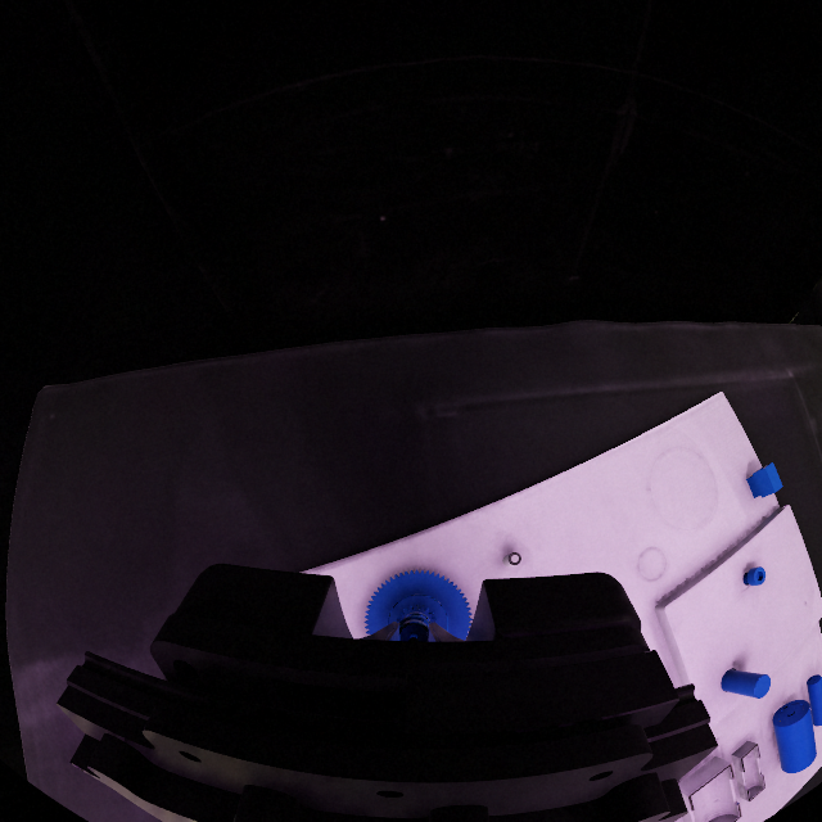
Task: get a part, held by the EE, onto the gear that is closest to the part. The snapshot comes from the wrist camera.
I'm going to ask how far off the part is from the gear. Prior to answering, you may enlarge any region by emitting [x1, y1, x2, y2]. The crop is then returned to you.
[330, 580, 460, 710]
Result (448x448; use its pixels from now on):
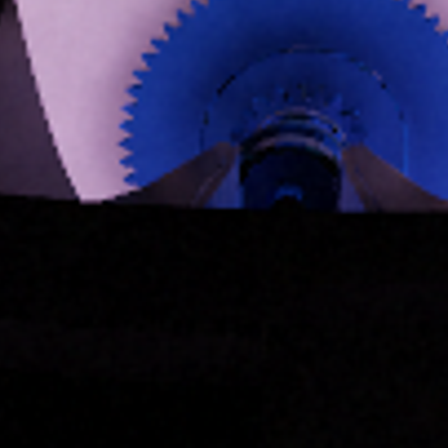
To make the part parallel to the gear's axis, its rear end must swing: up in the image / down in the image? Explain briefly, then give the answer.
Leading end at [291, 174]
20 mm back along its center line: [288, 208]
If it were straight, that would be at [286, 195]
The difference has a component of 12.8 px down in the image
At about 8.74 px/mm, that's 12.8 / 8.74 = 1.5 mm
Its rear end leans asin(1.5 / 20) = 4° that way, so its leading end points up in the image
Answer: Up
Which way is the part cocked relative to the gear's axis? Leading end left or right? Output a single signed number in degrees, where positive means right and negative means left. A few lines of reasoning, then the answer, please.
Leading end at [291, 174]
20 mm back along its center line: [288, 208]
If it were straight, that would be at [286, 195]
The difference has a component of 2.0 px right
At about 9.29 px/mm, that's 2.0 / 9.29 = 0.2 mm
Its rear end leans asin(0.2 / 20) = 1° that way, so its leading end points left
Answer: -1
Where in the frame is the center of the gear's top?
[296, 163]
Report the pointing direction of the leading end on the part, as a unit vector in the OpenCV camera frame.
[0.03, 0.34, 0.94]
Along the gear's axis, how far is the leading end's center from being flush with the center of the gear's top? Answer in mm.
Unclear from nearly end-on: probably 16 to 38 mm. A side view would settle it.
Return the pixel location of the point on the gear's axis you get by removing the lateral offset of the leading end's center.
[289, 190]
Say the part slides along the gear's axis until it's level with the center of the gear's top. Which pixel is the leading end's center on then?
[298, 149]
